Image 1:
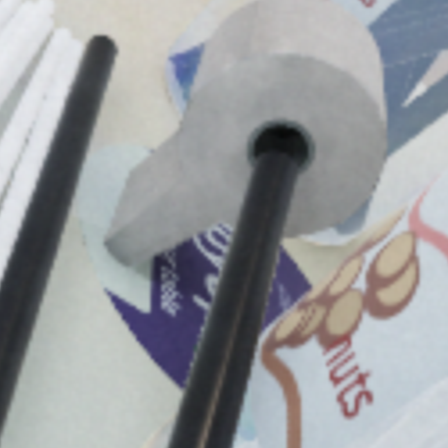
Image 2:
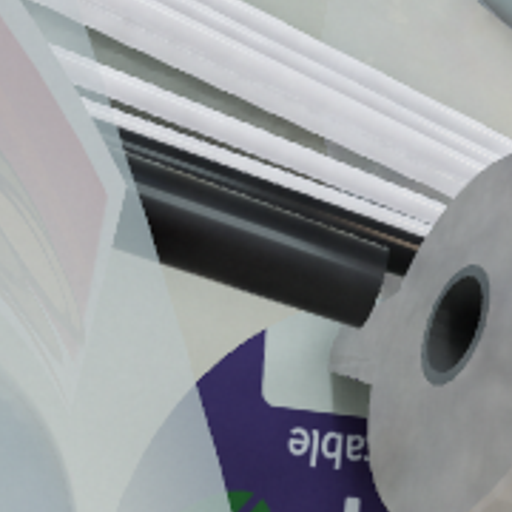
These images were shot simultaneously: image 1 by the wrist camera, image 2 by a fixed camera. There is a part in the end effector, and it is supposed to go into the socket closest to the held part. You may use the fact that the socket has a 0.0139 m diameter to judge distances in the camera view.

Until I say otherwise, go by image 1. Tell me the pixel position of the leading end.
(275, 171)
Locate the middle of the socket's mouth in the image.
(280, 150)
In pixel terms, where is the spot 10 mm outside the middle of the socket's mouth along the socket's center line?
(278, 167)
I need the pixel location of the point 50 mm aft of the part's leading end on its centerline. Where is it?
(242, 289)
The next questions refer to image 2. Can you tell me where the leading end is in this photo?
(371, 288)
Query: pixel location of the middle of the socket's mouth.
(453, 323)
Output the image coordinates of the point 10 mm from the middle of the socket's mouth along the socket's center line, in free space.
(388, 298)
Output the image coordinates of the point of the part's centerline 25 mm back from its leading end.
(181, 221)
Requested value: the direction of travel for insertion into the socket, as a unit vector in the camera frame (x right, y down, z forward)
[0.88, 0.37, 0.31]
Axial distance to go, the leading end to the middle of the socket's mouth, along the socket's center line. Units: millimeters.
12.6 mm
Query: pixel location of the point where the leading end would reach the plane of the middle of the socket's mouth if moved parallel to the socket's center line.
(452, 319)
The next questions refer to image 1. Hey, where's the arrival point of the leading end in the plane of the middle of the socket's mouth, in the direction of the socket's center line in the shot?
(277, 149)
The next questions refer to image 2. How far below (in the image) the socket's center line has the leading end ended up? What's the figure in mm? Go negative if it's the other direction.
-0.5
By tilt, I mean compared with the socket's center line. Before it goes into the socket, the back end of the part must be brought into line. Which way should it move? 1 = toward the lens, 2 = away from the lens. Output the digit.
1
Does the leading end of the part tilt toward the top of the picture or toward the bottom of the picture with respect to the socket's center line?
Up
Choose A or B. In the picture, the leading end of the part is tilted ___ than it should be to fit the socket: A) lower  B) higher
B
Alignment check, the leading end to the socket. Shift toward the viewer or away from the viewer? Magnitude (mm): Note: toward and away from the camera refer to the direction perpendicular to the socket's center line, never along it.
Toward, 0.5 mm
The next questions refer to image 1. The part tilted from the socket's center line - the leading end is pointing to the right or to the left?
Right
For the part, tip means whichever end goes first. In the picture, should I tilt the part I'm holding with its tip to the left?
Yes
